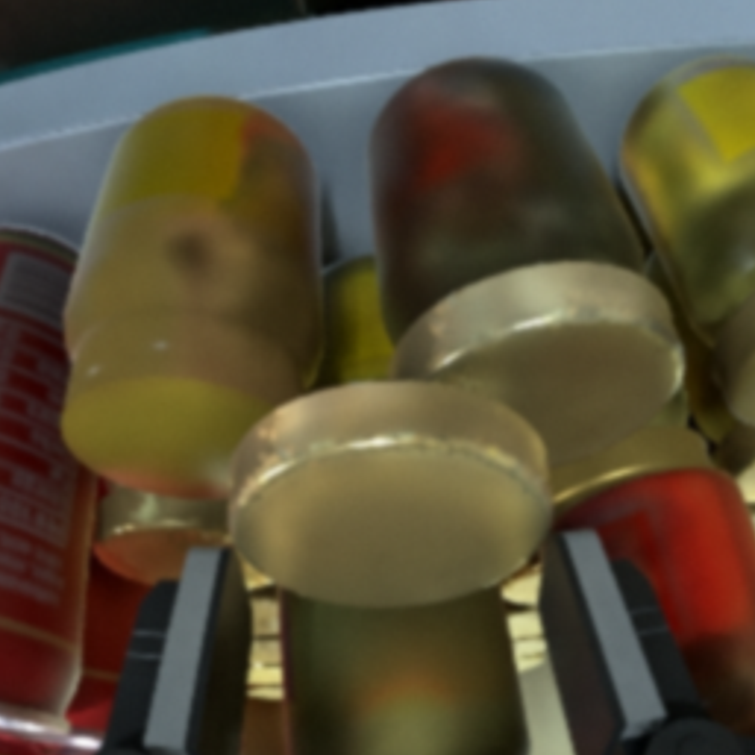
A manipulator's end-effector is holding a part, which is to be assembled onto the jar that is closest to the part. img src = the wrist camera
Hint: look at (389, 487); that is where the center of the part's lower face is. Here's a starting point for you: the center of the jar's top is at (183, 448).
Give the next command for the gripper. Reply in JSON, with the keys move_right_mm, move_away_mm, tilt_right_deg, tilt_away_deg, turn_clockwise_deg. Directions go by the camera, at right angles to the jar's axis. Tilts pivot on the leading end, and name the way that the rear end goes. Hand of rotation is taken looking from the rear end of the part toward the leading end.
{"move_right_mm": -34.2, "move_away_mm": 6.1, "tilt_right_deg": 4, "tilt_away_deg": 10, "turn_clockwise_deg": 0}
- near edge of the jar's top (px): (165, 377)
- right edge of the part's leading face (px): (542, 487)
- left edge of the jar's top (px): (63, 442)
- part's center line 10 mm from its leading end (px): (392, 539)
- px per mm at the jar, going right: 5.7
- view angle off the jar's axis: 62°
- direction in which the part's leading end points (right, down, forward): [-0.08, -0.57, 0.81]
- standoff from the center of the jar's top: 0.0103 m
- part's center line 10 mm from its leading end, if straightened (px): (396, 544)
